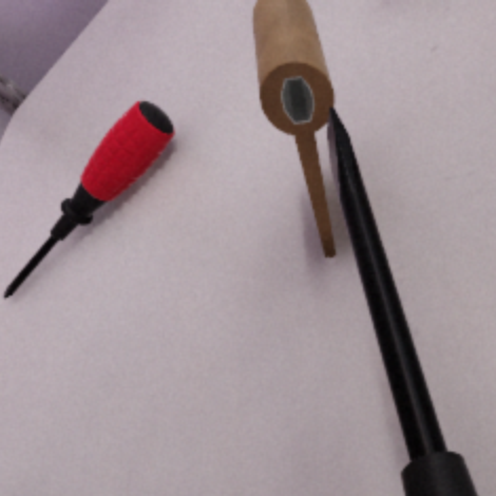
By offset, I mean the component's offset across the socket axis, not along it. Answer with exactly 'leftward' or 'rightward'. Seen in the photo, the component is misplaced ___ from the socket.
rightward

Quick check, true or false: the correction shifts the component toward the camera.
False

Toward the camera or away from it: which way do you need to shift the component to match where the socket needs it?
Away

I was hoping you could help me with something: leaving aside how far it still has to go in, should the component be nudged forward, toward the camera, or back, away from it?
back

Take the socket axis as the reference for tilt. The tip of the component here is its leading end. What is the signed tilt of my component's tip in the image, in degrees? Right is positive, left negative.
-2°

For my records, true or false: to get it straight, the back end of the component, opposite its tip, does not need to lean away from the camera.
True

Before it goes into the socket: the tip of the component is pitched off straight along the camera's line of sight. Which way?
Toward the lens

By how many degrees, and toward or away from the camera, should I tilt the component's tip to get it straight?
6 degrees, away from the camera.
